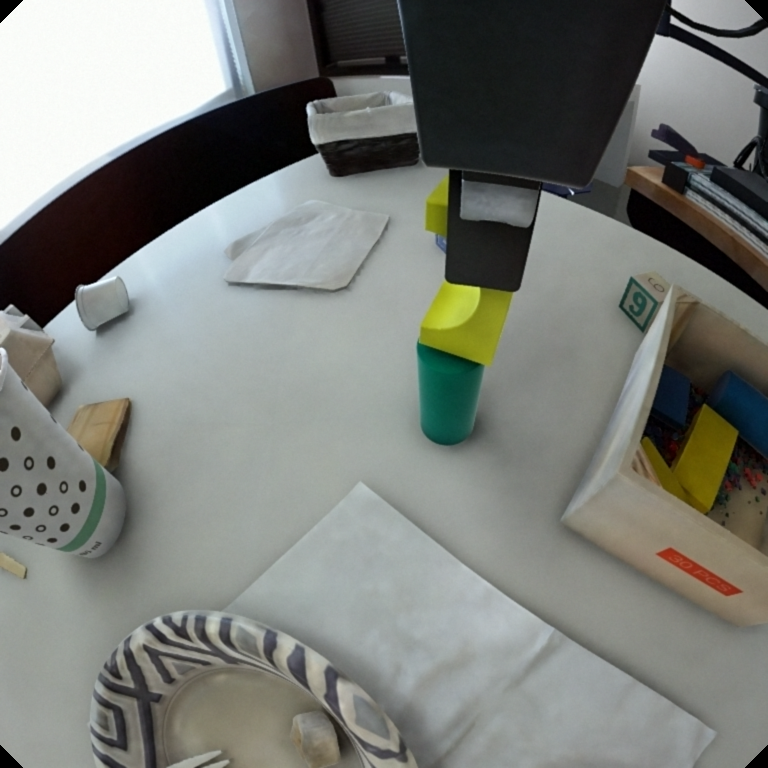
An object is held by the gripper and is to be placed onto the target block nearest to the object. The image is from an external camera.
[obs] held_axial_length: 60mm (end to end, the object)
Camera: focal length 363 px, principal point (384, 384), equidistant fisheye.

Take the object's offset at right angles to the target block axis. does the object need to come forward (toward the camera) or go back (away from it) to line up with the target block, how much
forward, 6.0 mm
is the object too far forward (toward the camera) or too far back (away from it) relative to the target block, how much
too far back, 6.0 mm
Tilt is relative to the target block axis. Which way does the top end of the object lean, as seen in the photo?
Right
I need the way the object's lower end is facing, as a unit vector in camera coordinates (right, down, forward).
[0.04, 0.56, 0.83]
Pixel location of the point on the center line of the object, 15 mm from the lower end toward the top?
(470, 302)
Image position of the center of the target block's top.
(452, 345)
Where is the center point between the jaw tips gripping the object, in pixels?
(482, 249)
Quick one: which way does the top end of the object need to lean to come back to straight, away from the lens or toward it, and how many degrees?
Away from the lens, 2°
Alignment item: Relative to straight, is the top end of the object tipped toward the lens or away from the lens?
The top end is tipped 2° toward the lens.
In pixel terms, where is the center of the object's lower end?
(465, 329)
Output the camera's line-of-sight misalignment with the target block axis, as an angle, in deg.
43 degrees
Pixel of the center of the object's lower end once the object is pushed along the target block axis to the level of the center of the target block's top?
(464, 335)
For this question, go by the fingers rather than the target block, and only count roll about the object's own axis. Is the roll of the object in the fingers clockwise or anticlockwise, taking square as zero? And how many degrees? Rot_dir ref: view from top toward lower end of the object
Clockwise, 12 degrees
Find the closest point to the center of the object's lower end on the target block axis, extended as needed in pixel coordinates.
(452, 339)
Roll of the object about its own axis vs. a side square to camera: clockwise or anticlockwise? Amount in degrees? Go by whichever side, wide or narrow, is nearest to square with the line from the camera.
Clockwise, 8 degrees
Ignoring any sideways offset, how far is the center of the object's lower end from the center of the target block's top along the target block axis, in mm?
3.4 mm
